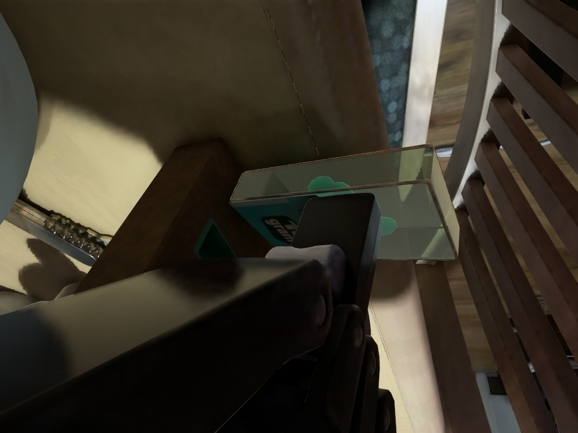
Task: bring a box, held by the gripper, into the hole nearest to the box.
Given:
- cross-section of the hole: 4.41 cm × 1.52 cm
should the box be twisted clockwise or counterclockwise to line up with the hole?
clockwise

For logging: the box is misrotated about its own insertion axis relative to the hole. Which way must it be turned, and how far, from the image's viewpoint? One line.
clockwise 11 degrees

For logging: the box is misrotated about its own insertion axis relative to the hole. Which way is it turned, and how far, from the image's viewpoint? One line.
counterclockwise 11 degrees

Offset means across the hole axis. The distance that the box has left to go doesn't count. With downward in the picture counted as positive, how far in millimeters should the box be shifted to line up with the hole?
+21.1 mm

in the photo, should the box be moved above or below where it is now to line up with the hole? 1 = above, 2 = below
2

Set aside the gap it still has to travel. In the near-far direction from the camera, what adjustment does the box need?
Move it nearer the camera.

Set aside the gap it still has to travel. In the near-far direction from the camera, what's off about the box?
It's too far from the camera.

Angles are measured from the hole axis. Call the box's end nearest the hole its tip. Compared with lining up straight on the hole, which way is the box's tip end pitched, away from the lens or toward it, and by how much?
Away from the lens, 12°

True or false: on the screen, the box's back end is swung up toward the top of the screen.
False

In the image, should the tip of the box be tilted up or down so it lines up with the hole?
down

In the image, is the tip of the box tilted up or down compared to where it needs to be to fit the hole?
up

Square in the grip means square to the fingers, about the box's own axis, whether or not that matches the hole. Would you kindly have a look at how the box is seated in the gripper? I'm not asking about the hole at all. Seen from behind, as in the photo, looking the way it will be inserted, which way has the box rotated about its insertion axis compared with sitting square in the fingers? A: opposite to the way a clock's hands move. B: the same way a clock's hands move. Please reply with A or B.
A

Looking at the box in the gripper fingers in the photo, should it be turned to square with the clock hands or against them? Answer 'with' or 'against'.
with

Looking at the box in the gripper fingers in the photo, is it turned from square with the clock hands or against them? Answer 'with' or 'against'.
against
